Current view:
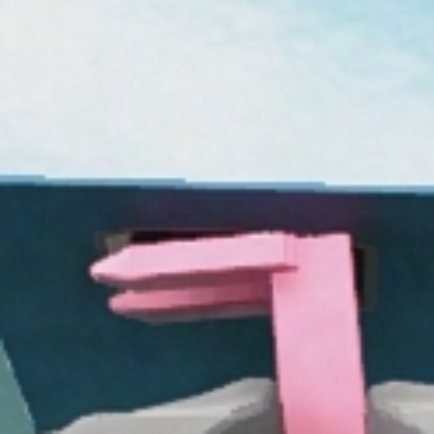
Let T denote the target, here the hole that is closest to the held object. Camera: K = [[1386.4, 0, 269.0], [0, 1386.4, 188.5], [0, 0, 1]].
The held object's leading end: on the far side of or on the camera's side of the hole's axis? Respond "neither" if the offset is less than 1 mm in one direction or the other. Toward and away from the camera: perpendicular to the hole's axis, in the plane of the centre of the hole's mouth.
camera's side
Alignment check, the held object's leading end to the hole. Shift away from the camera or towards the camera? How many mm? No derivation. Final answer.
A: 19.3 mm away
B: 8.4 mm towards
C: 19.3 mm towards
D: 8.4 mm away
D
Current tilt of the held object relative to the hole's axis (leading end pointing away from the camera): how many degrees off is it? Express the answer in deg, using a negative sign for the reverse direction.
-12
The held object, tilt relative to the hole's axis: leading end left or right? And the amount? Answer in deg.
8° left
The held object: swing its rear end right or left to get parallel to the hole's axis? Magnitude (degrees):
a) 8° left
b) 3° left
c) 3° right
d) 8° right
a
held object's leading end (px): (225, 263)
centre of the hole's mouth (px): (238, 275)
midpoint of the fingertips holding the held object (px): (325, 418)
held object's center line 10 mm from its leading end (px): (231, 359)
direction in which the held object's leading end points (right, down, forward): [-0.06, -0.91, 0.41]
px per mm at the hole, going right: 9.4
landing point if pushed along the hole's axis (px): (229, 229)
